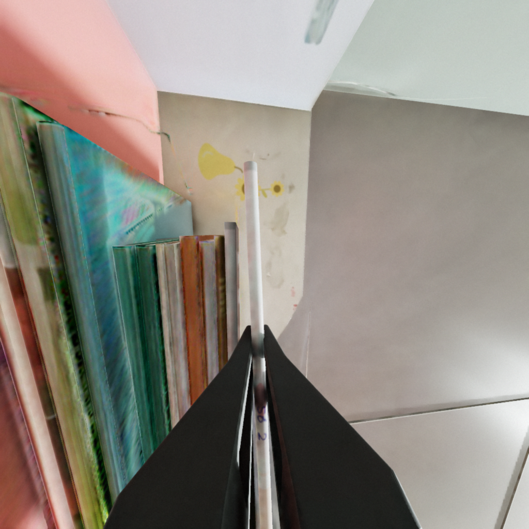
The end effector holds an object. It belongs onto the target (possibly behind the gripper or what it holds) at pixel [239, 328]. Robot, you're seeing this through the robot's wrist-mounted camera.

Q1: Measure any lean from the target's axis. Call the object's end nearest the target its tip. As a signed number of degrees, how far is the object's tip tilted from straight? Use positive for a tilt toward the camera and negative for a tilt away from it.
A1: -5.2°
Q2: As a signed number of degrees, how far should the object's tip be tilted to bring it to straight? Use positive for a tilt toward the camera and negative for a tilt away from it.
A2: +5.2°
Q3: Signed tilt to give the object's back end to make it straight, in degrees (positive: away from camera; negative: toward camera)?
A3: +5.2°
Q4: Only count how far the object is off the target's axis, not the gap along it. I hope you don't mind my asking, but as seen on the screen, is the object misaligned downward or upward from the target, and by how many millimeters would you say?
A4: Upward, 2.2 mm
